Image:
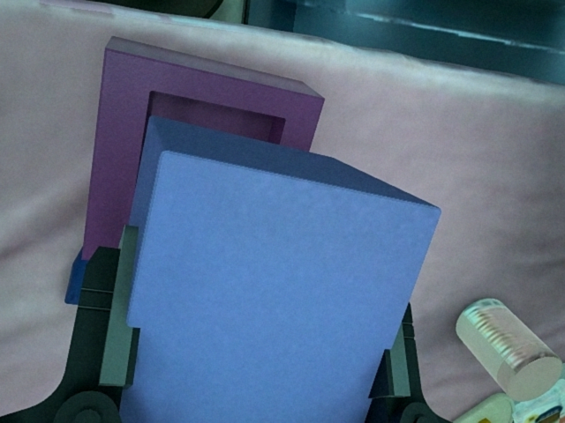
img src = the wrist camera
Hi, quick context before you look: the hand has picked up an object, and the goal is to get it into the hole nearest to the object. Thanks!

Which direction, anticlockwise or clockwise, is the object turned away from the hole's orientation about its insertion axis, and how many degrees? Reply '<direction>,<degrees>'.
clockwise,2
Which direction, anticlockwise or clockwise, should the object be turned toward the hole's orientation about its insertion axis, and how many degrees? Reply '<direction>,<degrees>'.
anticlockwise,2
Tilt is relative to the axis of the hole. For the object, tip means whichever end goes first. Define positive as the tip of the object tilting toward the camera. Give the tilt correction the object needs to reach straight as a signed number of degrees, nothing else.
9
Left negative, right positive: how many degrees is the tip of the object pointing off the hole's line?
-5°
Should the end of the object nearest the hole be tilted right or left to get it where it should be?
right
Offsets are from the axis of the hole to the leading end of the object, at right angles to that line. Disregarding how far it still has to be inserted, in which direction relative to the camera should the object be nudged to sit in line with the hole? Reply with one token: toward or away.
away
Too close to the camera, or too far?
Too close.
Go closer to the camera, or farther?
Farther.
